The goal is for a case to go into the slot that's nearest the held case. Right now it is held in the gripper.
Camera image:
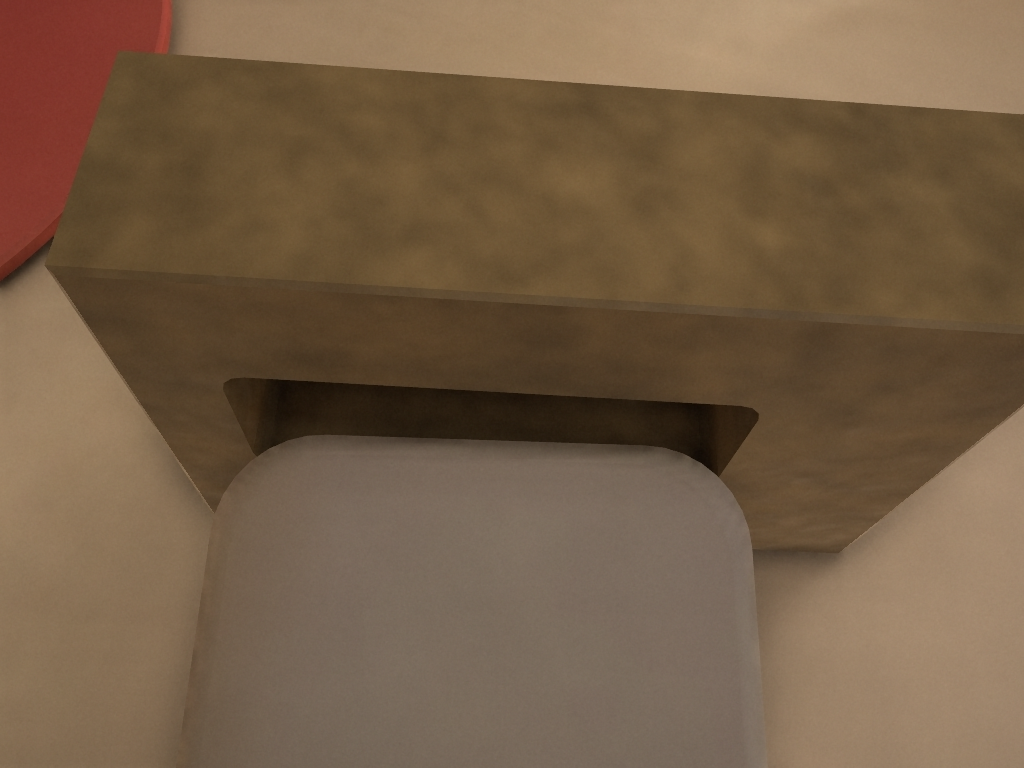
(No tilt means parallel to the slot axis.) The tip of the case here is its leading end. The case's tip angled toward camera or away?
toward

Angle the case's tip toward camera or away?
away
